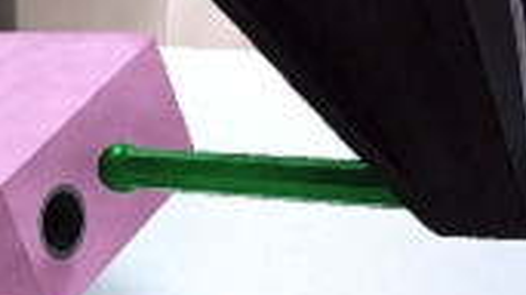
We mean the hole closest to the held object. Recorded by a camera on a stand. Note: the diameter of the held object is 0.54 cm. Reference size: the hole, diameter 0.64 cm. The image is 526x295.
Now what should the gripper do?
Move the held object 6.1 mm toward the bottom of the picture and 1.5 mm to the near side. Then slide it straight in.
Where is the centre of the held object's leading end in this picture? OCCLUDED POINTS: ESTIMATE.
(102, 166)
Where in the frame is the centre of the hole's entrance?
(62, 221)
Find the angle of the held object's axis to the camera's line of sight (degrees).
50 degrees
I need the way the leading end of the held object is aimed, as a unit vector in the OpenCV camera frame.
[-0.70, 0.03, 0.72]
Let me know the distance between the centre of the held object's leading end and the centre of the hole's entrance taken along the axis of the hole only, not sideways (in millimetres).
3.6 mm
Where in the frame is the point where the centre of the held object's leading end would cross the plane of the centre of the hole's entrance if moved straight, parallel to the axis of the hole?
(76, 164)
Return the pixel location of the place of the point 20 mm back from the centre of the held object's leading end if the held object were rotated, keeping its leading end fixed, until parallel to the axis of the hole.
(265, 178)
